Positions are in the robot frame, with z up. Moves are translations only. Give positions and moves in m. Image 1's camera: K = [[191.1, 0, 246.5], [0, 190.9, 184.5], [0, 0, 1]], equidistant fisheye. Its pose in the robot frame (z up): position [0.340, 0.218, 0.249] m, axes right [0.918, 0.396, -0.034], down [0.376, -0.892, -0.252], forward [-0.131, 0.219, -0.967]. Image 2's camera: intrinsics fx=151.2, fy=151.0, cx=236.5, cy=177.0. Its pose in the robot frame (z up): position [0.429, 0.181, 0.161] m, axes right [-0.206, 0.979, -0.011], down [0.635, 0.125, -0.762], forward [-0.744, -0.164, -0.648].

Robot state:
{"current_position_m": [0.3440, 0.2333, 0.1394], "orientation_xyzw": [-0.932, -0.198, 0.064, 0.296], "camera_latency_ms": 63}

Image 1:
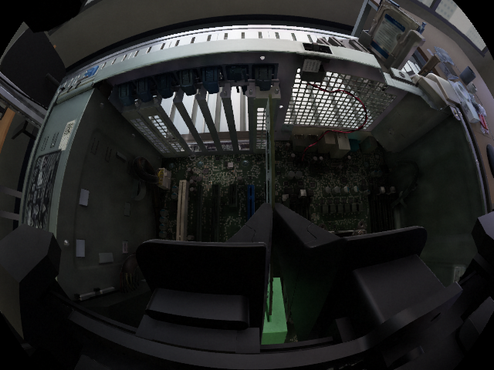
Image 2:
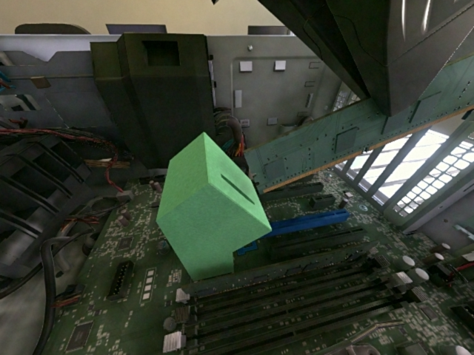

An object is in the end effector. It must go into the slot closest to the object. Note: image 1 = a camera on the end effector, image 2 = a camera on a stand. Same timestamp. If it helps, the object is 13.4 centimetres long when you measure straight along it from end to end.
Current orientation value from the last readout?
[-0.932, -0.198, 0.064, 0.296]
